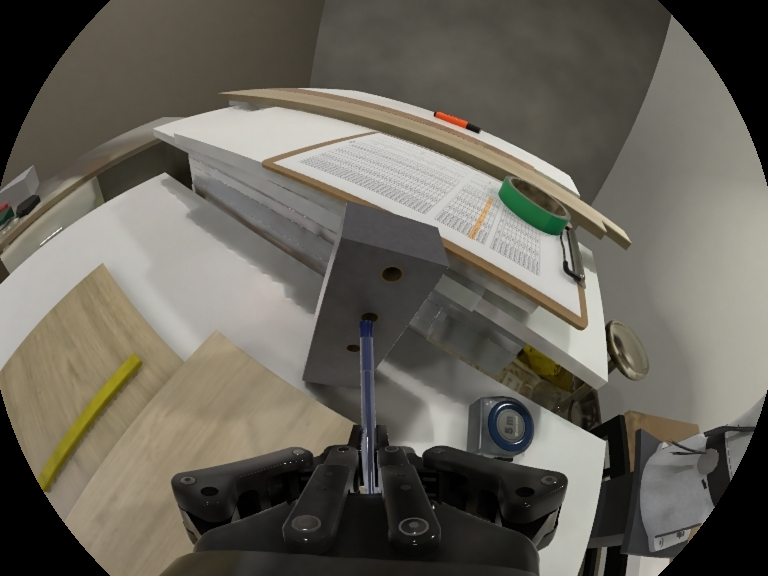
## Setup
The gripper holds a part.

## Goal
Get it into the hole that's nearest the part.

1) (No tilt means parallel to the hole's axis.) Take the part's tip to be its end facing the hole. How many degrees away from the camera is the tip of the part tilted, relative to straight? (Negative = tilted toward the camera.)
-16°
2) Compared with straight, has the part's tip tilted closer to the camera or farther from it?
Closer to the camera.
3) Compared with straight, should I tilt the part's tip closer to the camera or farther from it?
Farther from the camera.
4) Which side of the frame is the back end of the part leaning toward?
Right
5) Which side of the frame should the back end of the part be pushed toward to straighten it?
Left
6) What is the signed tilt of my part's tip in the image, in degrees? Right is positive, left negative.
-2°
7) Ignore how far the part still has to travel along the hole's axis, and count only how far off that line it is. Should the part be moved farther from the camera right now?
Yes
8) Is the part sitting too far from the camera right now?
No
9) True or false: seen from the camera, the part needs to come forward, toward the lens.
False
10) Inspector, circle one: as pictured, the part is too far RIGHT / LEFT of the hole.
Left
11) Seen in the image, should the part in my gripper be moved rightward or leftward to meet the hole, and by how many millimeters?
Rightward, 2.0 mm
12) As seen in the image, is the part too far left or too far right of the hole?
Too far left
